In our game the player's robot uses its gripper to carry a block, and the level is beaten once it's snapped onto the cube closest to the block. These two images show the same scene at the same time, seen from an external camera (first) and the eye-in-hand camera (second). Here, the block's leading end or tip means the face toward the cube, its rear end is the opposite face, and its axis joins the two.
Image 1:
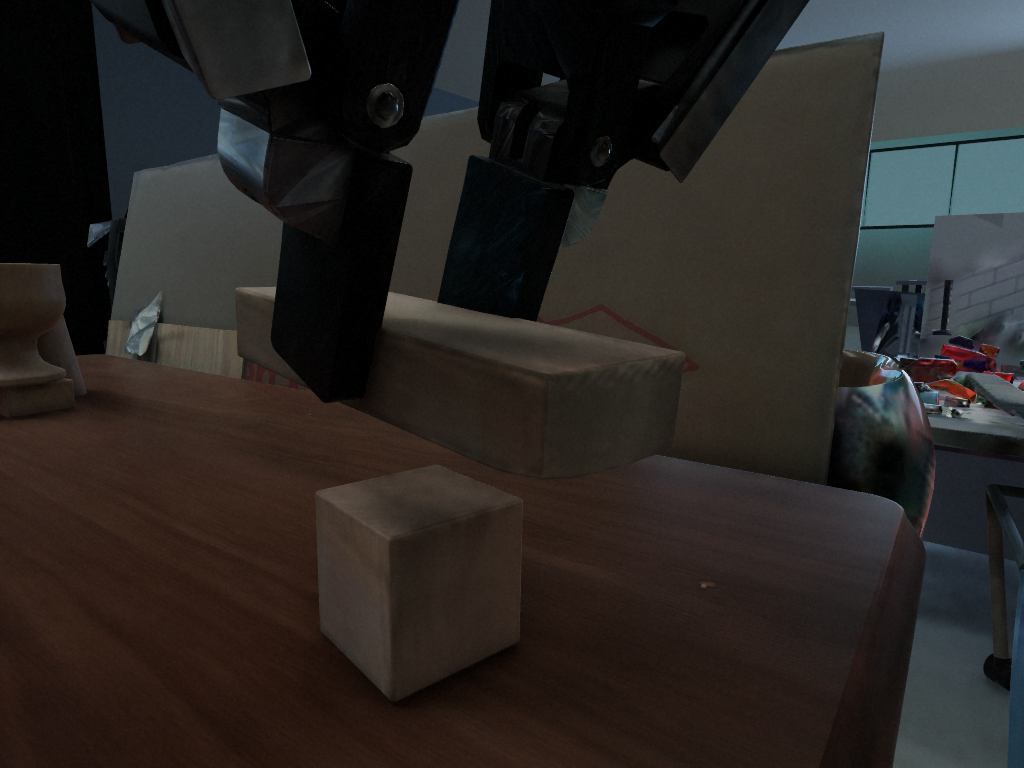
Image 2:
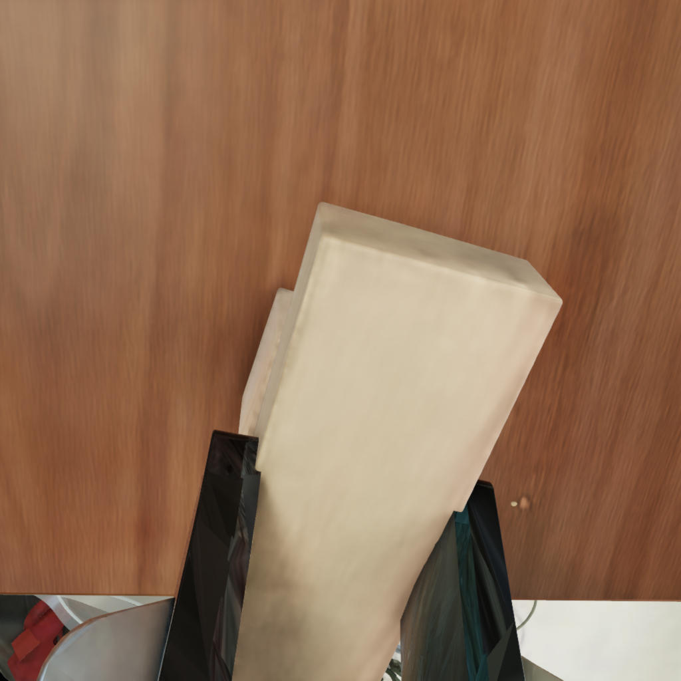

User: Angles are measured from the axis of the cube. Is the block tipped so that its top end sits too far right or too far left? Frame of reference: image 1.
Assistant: right
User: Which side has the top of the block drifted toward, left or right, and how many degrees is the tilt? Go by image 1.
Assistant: Right, 2°
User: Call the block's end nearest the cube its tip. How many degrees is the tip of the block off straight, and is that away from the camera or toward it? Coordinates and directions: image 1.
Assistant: 5°, away from the camera
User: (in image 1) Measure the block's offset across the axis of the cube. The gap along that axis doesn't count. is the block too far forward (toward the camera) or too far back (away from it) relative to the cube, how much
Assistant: too far forward, 0.7 mm
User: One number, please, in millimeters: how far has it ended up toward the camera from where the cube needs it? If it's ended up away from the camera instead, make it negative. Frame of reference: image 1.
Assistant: +0.7 mm
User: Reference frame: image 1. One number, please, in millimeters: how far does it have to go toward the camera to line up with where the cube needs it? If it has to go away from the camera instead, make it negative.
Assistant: -0.7 mm
